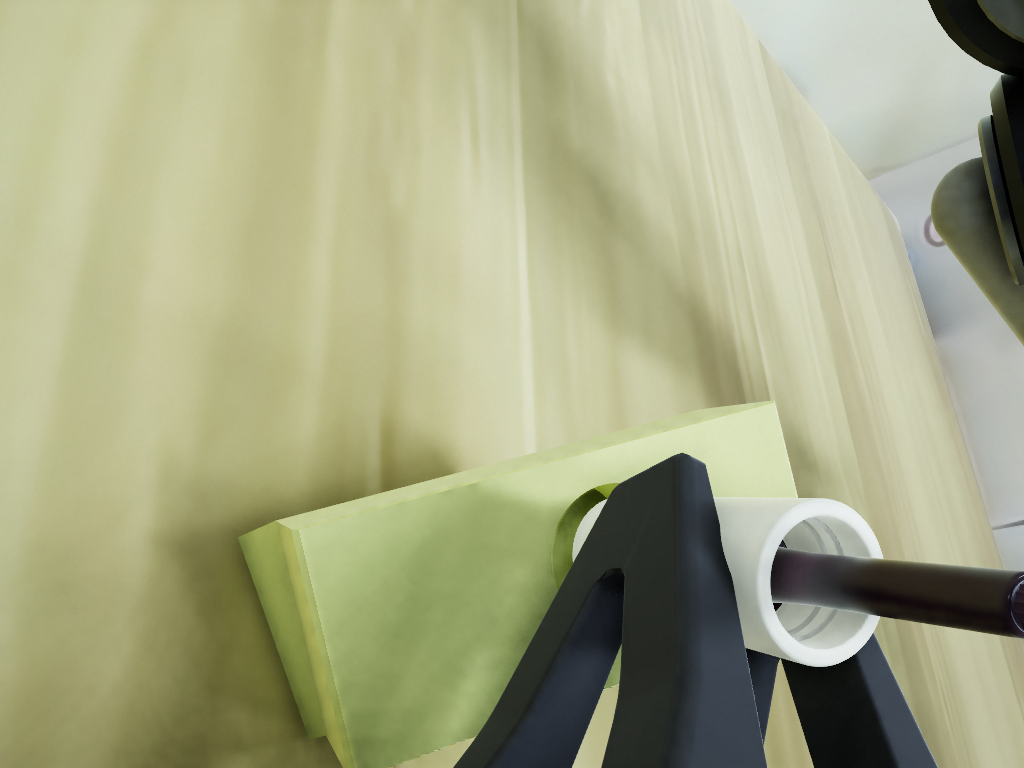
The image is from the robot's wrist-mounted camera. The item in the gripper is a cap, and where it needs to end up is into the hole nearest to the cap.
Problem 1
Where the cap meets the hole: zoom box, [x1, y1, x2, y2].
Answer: [460, 288, 940, 768]
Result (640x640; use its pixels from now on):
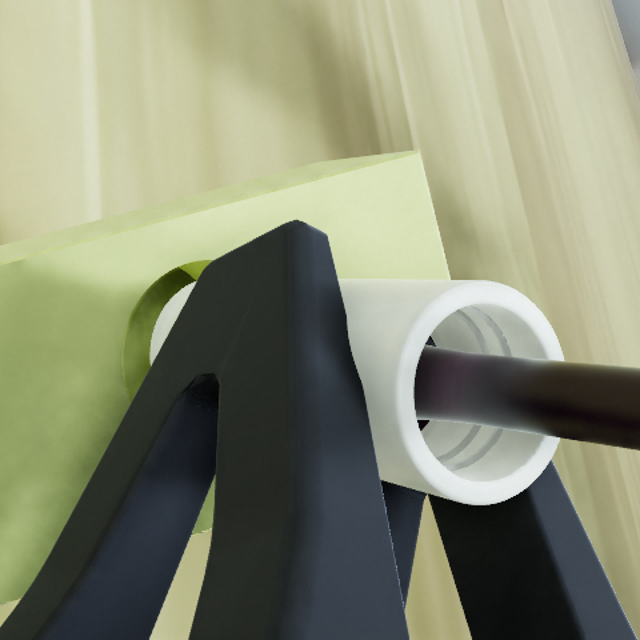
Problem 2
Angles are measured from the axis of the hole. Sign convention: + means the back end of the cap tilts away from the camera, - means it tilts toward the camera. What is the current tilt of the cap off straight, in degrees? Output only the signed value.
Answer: +5
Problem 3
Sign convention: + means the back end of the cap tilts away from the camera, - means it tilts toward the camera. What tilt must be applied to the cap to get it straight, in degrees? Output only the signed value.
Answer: -5
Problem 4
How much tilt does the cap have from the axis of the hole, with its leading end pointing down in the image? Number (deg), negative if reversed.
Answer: 1
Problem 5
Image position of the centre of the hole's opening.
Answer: (211, 356)
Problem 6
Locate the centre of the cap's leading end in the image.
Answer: (215, 352)
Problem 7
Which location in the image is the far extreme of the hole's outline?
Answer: (296, 372)
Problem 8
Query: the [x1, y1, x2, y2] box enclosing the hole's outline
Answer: [121, 260, 297, 454]
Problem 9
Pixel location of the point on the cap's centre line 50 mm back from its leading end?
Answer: (579, 405)
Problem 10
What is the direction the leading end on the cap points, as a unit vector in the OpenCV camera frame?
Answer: [-0.40, 0.09, 0.91]
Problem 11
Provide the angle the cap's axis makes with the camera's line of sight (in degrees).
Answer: 31°
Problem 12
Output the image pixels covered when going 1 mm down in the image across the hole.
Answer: 9.6
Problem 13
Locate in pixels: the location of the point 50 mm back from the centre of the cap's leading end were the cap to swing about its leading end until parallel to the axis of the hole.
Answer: (525, 410)
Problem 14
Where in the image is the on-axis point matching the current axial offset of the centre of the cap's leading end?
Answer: (215, 357)
